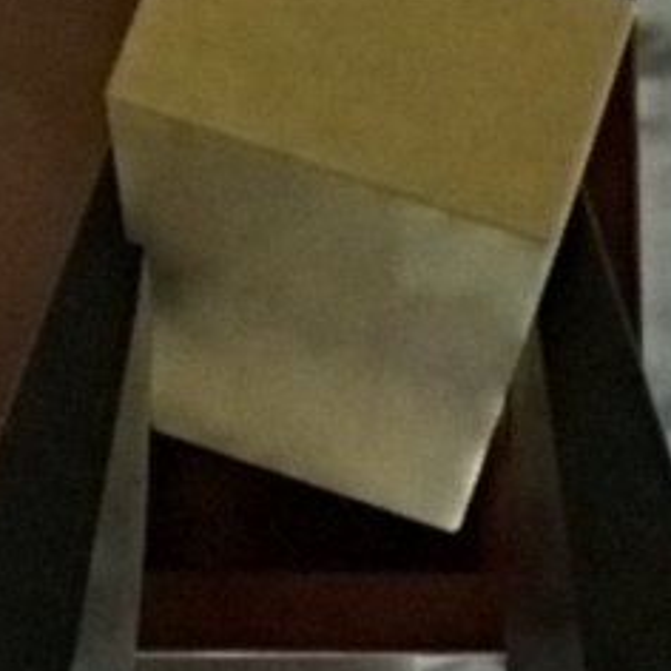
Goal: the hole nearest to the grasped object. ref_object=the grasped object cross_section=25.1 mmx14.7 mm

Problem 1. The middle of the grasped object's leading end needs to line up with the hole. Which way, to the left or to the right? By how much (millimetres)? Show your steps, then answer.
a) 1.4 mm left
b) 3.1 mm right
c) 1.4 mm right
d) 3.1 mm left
Leading end at x=332, y=395, hole at x=313, y=443
Gap along the axis ≈ 5.3 mm
Pushed straight in, it lands at x=330, y=401
Its miss has a component of 18.2 px to the right
Scale that way ≈ 12.56 px/mm
Offset = 18.2 / 12.56 = 1.4 mm
Answer: a
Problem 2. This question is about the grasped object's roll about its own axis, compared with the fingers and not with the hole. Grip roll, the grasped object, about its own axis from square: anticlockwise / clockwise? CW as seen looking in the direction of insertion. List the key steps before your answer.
Across its leading end, its midline runs from x=181, y=344 to x=486, y=447
Square in the fingers, that would run from x=172, y=388 to x=493, y=402
So it's rolled about 17° clockwise
Answer: clockwise
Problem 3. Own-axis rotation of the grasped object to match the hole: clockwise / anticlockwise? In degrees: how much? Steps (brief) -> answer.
Across its leading end, its midline runs from x=181, y=344 to x=486, y=447
Matched to the hole, that would run from x=171, y=395 to x=493, y=395
So it's rolled about 19° clockwise
Answer: anticlockwise, 19 deg
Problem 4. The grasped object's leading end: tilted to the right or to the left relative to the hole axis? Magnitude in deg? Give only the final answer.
0 deg
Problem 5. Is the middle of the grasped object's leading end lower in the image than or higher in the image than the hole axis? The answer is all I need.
higher
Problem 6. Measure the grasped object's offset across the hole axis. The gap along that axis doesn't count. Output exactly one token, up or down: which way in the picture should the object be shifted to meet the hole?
down
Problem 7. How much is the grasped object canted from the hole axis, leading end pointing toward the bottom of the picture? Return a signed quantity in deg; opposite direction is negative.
9
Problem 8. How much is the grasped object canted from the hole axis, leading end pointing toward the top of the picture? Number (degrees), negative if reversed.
-9
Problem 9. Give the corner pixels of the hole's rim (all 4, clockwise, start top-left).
x=121, y=316, x=505, y=316, x=508, y=572, x=119, y=571
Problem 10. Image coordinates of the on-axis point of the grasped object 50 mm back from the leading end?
x=355, y=191
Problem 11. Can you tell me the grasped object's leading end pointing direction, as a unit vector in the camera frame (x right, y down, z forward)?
[0.03, 0.30, 0.95]
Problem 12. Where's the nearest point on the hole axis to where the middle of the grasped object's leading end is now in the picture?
x=314, y=438
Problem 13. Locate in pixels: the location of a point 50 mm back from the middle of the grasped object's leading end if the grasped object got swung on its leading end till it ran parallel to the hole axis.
x=353, y=316
